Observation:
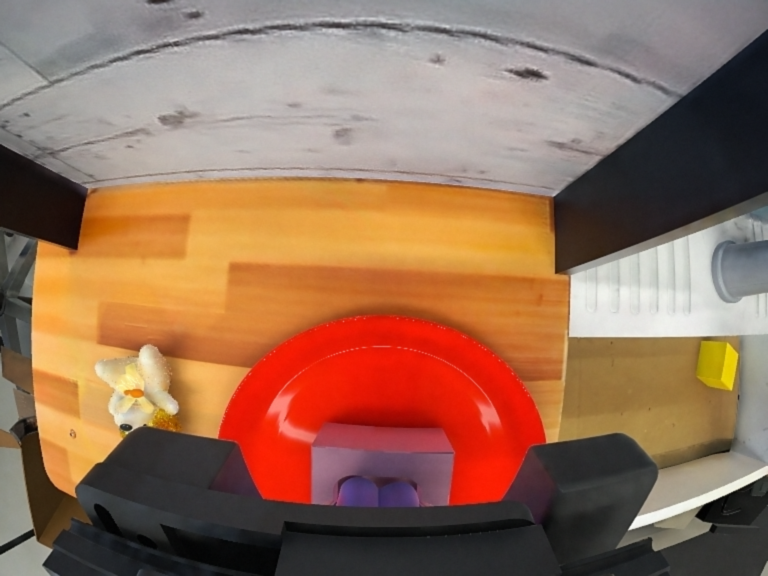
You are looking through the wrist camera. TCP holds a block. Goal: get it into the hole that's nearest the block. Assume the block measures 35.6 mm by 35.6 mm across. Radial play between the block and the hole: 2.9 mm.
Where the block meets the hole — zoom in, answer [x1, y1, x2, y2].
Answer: [320, 410, 480, 570]
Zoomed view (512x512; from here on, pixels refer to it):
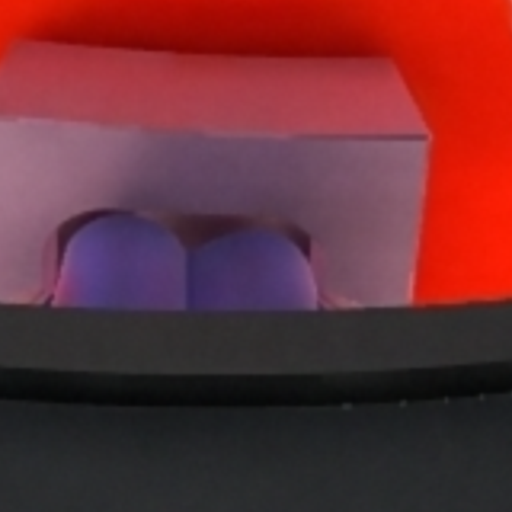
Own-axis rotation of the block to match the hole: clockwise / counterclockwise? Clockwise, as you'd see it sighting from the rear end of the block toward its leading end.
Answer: counterclockwise
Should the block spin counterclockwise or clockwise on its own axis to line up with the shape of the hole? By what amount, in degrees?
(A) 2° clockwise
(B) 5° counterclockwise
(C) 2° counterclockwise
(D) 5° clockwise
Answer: B
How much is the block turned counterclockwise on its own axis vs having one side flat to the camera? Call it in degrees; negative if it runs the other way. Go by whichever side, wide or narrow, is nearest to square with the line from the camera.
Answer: -8
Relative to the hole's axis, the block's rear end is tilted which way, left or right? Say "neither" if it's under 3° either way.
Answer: neither
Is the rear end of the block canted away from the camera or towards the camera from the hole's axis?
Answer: towards
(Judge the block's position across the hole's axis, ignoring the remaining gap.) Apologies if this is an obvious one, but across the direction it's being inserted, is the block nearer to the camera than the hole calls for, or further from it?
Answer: nearer
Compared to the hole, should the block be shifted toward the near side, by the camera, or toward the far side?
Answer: Toward the far side, 2.1 mm.
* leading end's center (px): [179, 329]
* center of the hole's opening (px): [180, 331]
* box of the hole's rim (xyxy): [40, 202, 331, 439]
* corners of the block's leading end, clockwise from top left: [72, 204], [320, 234], [281, 438], [44, 410]
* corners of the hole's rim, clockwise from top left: [42, 202], [331, 217], [307, 439], [40, 426]
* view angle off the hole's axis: 32°
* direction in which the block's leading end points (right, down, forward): [-0.02, 0.17, 0.99]
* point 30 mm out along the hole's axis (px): [175, 447]
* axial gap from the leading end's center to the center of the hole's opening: 2.8 mm
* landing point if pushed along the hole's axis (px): [179, 319]
